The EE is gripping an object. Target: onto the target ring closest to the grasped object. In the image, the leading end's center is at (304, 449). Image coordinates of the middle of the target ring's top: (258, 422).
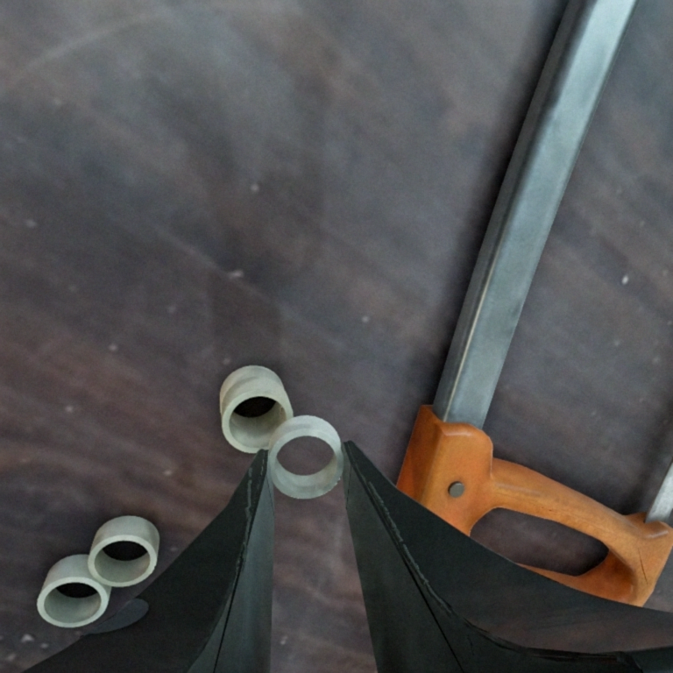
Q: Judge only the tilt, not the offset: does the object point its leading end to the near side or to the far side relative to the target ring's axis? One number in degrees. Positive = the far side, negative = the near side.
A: 7
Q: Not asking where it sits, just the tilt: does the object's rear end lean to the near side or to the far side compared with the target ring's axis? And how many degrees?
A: 7 deg to the near side
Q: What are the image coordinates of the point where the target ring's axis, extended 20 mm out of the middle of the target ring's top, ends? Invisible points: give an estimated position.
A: (265, 459)
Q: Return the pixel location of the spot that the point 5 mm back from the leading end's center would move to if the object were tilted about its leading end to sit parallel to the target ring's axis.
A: (307, 458)
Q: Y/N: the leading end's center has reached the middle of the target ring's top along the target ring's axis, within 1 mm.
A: No
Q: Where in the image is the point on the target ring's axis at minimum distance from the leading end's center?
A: (260, 434)
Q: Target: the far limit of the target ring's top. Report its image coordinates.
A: (266, 452)
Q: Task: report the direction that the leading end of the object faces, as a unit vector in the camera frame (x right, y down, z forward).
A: [-0.10, -0.23, 0.97]
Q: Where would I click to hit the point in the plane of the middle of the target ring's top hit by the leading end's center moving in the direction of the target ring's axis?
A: (300, 436)
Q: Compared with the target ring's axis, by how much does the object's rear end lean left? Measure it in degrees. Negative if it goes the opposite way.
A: 7
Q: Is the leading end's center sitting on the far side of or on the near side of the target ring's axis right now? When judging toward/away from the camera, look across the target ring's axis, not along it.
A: Far side
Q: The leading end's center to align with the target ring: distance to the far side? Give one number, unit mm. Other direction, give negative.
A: -8.7
